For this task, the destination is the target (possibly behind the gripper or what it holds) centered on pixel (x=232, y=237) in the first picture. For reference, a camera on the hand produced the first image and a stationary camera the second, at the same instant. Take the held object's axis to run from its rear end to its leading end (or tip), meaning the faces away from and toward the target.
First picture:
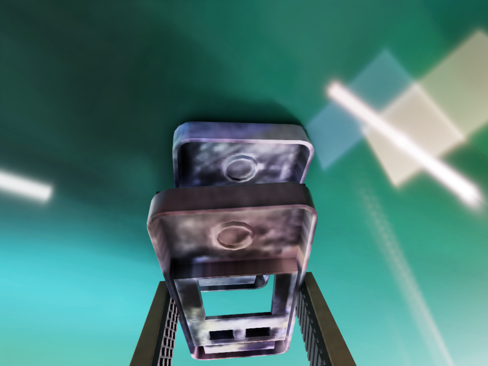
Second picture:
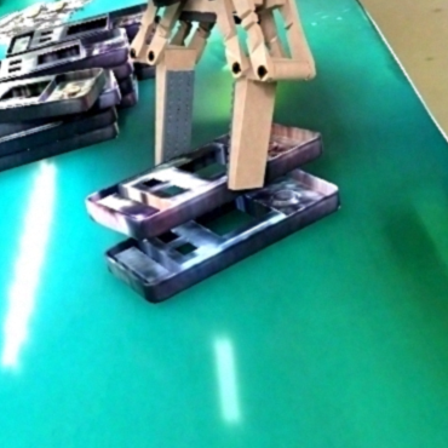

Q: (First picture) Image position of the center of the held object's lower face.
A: (236, 282)
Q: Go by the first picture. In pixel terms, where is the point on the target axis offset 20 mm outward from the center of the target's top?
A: (236, 273)
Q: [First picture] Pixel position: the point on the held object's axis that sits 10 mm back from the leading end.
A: (237, 302)
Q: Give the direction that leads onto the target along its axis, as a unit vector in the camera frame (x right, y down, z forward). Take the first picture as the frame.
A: [-0.11, -0.73, 0.67]
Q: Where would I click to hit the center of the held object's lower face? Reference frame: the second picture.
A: (207, 186)
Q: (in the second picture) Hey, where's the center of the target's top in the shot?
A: (220, 220)
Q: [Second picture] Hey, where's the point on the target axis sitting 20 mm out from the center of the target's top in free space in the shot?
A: (213, 189)
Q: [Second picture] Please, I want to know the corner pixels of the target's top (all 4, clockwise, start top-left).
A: (98, 251), (281, 161), (344, 187), (147, 289)
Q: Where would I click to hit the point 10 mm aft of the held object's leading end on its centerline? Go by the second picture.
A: (204, 169)
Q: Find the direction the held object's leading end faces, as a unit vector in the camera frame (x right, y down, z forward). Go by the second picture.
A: [0.22, 0.91, 0.36]
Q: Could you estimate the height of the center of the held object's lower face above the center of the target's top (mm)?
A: 23 mm
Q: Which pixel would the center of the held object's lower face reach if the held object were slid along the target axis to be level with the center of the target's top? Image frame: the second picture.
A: (216, 222)
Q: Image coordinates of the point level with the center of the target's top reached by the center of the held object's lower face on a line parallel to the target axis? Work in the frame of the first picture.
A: (232, 240)
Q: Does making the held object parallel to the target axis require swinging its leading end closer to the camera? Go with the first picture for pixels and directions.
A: yes
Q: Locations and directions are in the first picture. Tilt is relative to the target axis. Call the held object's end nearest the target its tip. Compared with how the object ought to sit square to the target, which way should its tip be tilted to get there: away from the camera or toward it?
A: Toward it
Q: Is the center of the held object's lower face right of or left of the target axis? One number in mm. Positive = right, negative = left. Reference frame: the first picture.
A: 0
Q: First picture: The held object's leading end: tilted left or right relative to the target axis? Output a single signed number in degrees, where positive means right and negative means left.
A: 2
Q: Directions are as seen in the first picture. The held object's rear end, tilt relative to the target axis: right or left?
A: left
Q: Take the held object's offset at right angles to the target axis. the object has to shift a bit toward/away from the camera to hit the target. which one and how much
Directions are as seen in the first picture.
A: toward, 3 mm
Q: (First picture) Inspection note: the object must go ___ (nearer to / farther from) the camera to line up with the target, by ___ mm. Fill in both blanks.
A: Nearer to, 3 mm
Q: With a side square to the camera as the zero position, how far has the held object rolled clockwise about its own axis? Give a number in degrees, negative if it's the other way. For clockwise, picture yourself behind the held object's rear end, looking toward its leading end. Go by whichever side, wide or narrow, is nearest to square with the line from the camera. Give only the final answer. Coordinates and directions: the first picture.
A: 0
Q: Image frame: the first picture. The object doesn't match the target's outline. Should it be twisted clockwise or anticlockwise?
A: clockwise
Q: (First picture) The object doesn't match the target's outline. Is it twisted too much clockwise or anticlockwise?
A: anticlockwise
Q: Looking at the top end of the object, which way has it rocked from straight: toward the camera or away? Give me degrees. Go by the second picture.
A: Away from the camera, 4°
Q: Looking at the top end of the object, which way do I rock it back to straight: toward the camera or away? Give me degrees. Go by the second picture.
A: Toward the camera, 4°
